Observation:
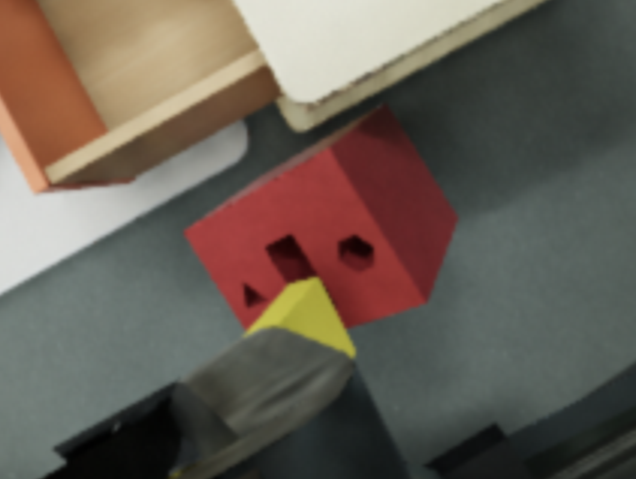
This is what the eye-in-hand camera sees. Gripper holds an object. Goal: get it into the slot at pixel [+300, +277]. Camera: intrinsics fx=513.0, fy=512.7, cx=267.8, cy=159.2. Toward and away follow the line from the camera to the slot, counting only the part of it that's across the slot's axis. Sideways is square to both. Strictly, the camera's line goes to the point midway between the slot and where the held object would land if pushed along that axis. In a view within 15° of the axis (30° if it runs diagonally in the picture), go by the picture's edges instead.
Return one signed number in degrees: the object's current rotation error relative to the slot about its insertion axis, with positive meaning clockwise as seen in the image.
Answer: 7
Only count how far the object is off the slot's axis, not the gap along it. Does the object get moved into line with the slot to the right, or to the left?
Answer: left
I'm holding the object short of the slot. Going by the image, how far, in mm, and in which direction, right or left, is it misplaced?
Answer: 12.3 mm, right
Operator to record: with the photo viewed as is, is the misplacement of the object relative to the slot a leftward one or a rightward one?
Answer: Rightward
